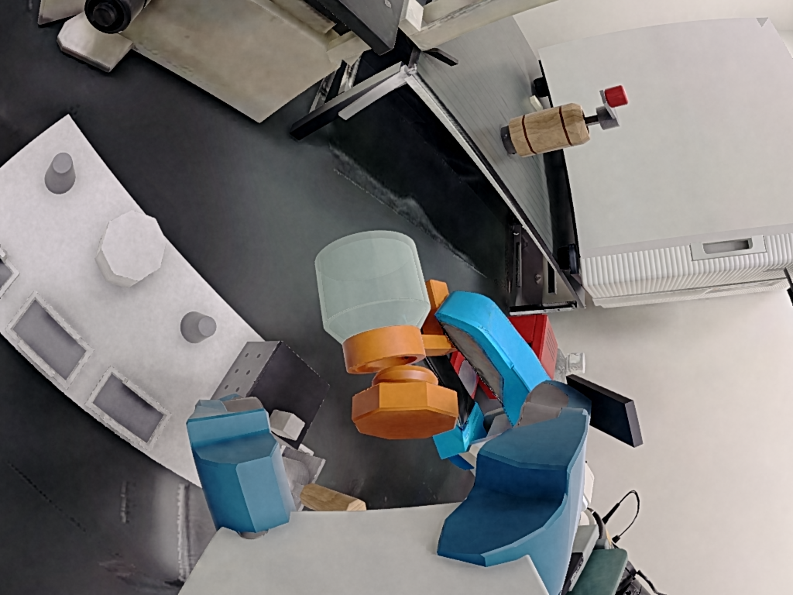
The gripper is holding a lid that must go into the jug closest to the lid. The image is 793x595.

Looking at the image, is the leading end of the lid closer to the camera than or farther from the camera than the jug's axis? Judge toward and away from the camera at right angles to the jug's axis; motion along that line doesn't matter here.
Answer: closer

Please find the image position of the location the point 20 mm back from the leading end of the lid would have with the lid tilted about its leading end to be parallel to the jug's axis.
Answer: [413, 421]

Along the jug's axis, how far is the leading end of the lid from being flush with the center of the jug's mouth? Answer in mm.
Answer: 10.1 mm

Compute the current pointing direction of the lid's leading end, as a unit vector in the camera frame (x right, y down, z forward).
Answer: [-0.01, -0.80, 0.60]

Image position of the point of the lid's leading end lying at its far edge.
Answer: [405, 390]

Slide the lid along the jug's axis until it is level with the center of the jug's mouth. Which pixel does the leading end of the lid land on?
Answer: [400, 357]

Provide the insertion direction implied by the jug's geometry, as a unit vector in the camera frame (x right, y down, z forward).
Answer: [-0.20, -0.92, 0.33]

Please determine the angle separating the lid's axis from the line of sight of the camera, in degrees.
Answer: 65°

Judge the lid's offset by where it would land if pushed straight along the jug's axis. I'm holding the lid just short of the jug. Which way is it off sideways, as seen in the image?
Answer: Right.

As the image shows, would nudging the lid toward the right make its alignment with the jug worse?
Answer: Yes

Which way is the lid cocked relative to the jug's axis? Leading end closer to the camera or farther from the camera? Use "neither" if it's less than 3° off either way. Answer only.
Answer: farther

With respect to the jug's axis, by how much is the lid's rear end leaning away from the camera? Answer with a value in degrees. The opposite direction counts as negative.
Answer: -18

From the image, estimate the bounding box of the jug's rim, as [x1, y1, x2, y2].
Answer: [355, 356, 417, 372]

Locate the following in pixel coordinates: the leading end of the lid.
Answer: [404, 378]

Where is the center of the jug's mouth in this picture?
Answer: [386, 364]
